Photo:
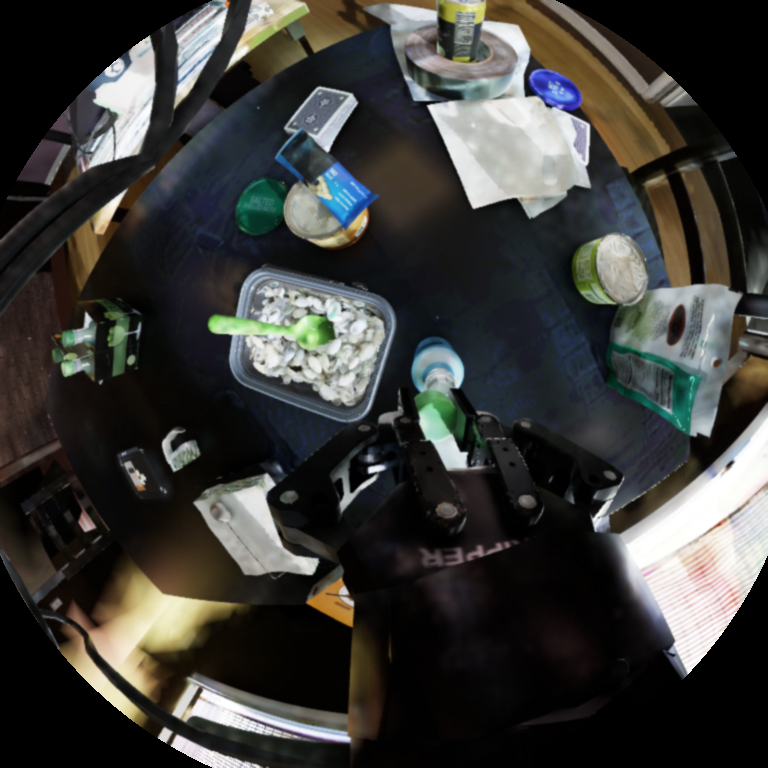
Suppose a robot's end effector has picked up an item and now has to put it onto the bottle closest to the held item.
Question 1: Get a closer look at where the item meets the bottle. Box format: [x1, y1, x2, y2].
[380, 360, 480, 460]
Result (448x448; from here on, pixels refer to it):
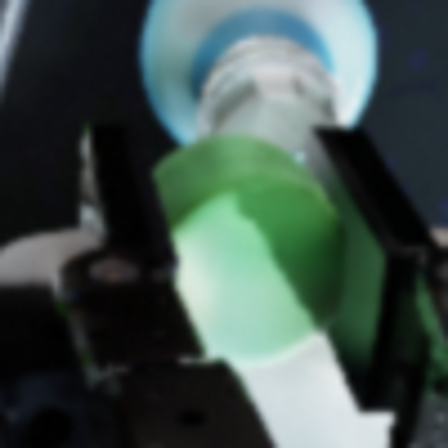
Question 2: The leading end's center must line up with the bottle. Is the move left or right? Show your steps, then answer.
Leading end at [225, 223], bottle at [277, 155]
Gap along the axis ≈ 29.0 mm
Pushed straight on, it lands at [222, 157]
Its miss has a component of 55.2 px left
Scale that way ≈ 6.51 px/mm
Offset = 55.2 / 6.51 = 8.5 mm
Answer: right
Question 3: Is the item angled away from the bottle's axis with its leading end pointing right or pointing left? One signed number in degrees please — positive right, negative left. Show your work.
Leading end at [225, 223]
10 mm back along its center line: [239, 251]
If it were straight, that would be at [226, 250]
The difference has a component of 12.7 px right
At about 7.99 px/mm, that's 12.7 / 7.99 = 1.6 mm
Its back end leans asin(1.6 / 10) = 9° that way, so its leading end points left
Answer: -9
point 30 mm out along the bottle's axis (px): [290, 223]
